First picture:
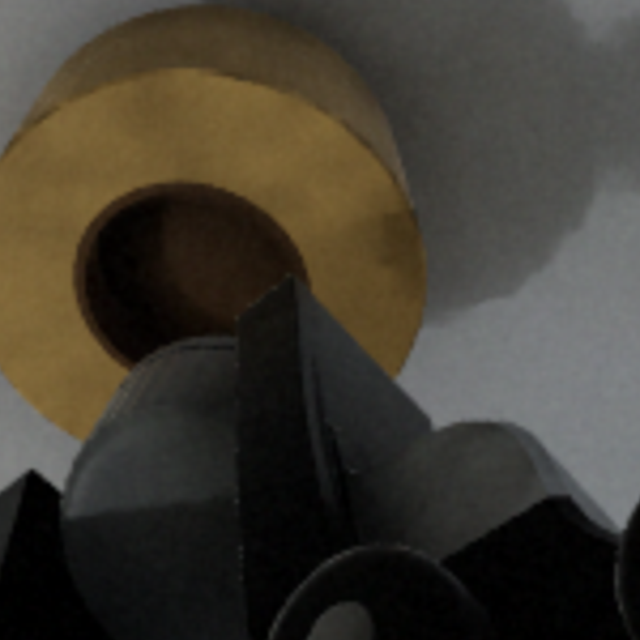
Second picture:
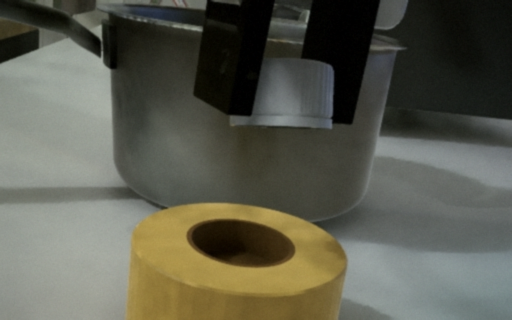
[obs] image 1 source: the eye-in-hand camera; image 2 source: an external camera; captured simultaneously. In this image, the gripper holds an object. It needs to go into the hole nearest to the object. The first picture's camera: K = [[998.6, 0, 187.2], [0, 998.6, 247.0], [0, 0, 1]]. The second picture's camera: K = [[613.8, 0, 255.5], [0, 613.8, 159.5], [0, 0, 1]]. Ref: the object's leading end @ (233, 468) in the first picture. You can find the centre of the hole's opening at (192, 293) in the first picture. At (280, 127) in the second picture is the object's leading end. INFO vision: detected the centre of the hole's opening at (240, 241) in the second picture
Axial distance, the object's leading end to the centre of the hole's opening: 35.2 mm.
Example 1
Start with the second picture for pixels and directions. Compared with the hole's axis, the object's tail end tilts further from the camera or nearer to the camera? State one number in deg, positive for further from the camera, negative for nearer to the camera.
14
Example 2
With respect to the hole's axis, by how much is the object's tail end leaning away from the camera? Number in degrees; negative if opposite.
14
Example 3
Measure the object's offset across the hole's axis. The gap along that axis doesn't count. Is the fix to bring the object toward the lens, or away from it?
Away from the lens, 1.2 mm.
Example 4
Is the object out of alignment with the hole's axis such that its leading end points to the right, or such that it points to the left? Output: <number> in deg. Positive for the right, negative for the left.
5
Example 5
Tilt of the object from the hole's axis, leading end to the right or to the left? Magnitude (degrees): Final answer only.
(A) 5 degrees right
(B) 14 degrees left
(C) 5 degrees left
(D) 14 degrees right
A
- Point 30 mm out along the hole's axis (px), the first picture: (171, 433)
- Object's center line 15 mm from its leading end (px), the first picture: (206, 545)
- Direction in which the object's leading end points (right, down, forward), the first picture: [0.20, -0.24, 0.95]
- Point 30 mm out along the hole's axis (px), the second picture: (253, 141)
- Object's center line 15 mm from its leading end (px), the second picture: (282, 71)
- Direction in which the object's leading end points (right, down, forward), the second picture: [-0.04, 1.00, 0.03]
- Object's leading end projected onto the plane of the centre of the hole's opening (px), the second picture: (263, 245)
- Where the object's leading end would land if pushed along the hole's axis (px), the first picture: (242, 296)
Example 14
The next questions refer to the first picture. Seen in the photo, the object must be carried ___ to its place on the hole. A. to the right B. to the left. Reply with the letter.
B
